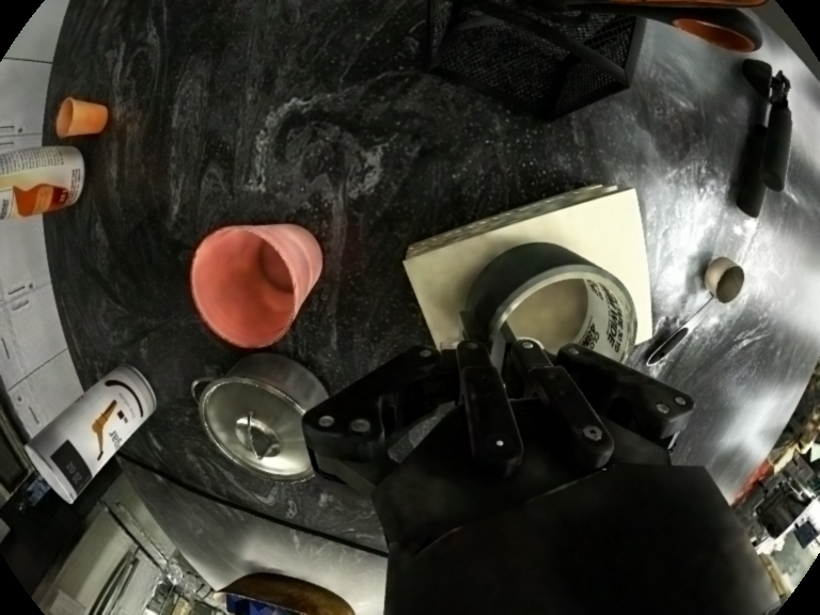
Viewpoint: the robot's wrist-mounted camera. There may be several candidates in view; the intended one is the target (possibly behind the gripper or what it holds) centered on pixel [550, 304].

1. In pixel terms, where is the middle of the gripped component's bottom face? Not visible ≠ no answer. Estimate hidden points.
(534, 311)
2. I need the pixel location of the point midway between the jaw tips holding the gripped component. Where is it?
(479, 327)
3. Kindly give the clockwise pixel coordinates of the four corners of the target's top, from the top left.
(401, 261), (636, 186), (653, 338), (458, 409)
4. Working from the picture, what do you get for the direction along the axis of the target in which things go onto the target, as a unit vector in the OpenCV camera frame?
[0.04, -0.35, 0.93]
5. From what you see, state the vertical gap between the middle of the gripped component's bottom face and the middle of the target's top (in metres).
0.0034
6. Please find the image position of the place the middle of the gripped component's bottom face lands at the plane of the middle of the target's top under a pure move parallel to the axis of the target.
(532, 309)
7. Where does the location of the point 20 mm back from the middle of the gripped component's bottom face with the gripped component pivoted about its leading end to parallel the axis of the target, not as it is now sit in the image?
(544, 324)
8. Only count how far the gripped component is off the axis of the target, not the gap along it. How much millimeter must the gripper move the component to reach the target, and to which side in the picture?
12.0 mm to the right
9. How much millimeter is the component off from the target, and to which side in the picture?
12.0 mm to the left
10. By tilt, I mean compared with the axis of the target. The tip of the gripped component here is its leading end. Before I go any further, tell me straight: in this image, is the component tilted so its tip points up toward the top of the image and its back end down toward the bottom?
Yes
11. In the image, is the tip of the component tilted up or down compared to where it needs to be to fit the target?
up
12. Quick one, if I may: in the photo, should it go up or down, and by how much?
Up, 3.8 mm
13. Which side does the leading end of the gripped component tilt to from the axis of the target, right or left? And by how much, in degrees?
1° left
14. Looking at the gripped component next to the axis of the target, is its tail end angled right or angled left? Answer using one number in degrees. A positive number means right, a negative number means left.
1
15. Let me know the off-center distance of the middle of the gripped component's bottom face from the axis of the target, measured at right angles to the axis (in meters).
0.0126
